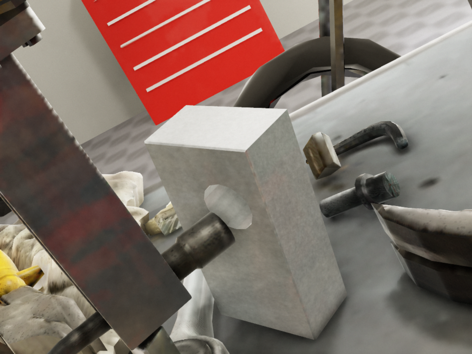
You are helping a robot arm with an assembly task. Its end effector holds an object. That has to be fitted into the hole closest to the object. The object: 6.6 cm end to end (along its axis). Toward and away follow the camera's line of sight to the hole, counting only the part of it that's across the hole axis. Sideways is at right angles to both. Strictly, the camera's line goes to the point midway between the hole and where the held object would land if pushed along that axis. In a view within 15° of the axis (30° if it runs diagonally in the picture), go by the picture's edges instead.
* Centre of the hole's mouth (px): (227, 207)
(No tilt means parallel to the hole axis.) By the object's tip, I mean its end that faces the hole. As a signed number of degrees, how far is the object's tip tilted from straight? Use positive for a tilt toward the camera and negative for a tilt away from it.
+17°
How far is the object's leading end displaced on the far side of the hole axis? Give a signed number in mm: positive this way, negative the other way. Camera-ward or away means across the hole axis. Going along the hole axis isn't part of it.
3
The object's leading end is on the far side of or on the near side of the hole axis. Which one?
Far side
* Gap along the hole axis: 5 mm
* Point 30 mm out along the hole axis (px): (170, 267)
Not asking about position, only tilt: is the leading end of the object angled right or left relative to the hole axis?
Right
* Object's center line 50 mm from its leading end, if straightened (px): (119, 337)
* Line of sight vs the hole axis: 56°
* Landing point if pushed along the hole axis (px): (231, 217)
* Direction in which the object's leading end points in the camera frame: [0.76, -0.57, 0.32]
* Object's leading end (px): (222, 227)
